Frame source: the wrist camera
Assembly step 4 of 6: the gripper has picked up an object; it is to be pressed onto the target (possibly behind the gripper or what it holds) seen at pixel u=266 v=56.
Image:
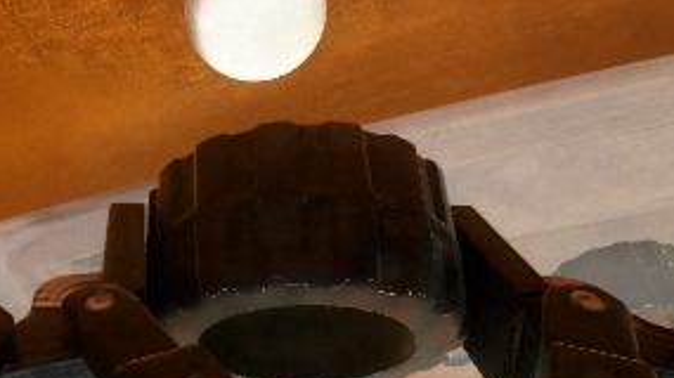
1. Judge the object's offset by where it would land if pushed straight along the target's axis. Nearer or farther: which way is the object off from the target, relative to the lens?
Farther
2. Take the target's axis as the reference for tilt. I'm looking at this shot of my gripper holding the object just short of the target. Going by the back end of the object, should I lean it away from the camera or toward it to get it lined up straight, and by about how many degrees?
Toward the camera, 5°
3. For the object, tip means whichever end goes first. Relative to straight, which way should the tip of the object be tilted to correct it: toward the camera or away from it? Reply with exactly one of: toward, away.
away
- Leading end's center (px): [292, 203]
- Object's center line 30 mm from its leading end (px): [303, 340]
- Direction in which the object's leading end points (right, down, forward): [0.05, -0.81, 0.59]
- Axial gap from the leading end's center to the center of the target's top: 42.6 mm
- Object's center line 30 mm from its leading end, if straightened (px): [325, 331]
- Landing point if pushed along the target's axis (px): [258, 68]
